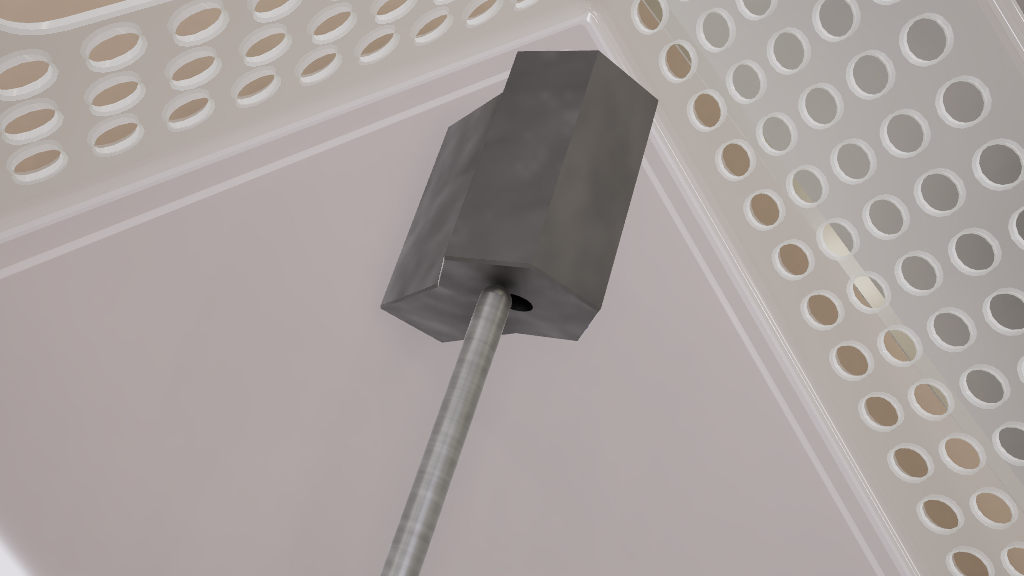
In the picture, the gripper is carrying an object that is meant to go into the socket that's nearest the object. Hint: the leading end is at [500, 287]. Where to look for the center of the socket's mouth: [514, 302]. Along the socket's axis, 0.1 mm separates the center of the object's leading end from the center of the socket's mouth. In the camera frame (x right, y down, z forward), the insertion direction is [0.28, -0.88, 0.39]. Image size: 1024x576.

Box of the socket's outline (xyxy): [495, 293, 532, 311]
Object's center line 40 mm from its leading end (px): [410, 545]
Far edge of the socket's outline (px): [511, 309]
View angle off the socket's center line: 68°
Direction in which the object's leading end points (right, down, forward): [0.30, -0.87, 0.40]
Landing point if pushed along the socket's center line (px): [500, 286]

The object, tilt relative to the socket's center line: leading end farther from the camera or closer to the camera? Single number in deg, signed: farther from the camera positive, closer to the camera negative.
0

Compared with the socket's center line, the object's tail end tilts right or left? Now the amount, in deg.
Left, 1°

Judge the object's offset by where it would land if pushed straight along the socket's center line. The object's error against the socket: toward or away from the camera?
Toward
